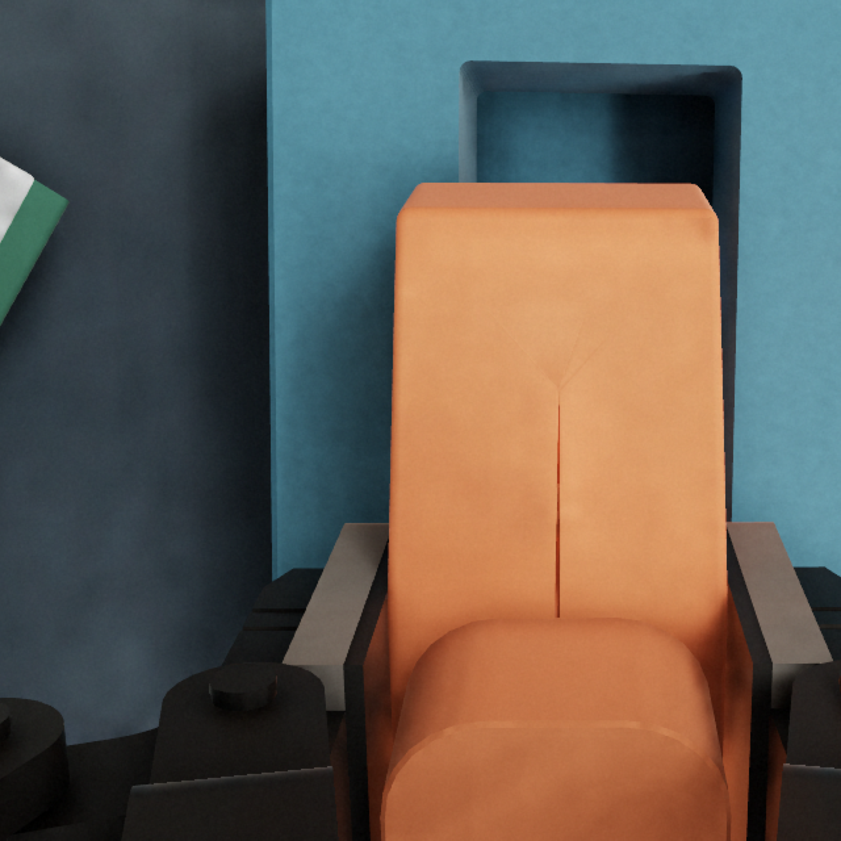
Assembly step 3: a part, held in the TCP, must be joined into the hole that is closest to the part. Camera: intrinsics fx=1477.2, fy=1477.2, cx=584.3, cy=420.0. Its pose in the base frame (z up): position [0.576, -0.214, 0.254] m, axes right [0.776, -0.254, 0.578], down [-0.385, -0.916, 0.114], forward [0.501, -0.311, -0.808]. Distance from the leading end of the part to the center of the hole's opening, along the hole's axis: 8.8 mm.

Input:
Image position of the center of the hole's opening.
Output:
(597, 344)
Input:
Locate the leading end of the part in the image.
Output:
(559, 462)
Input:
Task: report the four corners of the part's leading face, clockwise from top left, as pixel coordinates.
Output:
(413, 181), (703, 181), (689, 713), (430, 714)
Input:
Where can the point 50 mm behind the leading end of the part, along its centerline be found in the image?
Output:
(554, 660)
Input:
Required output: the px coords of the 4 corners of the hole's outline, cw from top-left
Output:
(459, 60), (742, 64), (729, 616), (457, 613)
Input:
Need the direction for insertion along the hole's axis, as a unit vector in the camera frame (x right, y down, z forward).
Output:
[-0.01, -0.11, 0.99]
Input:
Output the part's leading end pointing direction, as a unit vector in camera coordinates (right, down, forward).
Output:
[-0.01, -0.29, 0.96]
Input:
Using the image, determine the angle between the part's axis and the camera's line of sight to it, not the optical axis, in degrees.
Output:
19°
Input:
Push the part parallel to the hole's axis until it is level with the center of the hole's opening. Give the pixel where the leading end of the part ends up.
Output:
(559, 452)
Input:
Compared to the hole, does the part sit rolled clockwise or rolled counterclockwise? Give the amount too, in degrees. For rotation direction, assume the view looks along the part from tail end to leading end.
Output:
counterclockwise, 1°
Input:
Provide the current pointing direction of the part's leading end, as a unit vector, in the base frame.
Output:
[0.58, -0.02, -0.81]
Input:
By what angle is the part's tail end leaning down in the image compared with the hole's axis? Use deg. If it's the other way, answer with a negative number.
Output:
11
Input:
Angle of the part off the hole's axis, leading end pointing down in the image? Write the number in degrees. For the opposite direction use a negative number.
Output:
-11
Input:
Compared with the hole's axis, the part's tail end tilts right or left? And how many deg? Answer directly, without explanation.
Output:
0°
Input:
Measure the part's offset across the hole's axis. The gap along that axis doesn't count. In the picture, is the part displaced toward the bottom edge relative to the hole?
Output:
Yes
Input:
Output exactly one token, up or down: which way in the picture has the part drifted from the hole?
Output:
down
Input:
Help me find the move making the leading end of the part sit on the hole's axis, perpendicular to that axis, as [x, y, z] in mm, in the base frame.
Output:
[7.7, 11.1, 2.3]
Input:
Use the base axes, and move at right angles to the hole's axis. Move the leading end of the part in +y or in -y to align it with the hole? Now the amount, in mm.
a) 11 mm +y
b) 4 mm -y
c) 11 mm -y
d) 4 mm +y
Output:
a
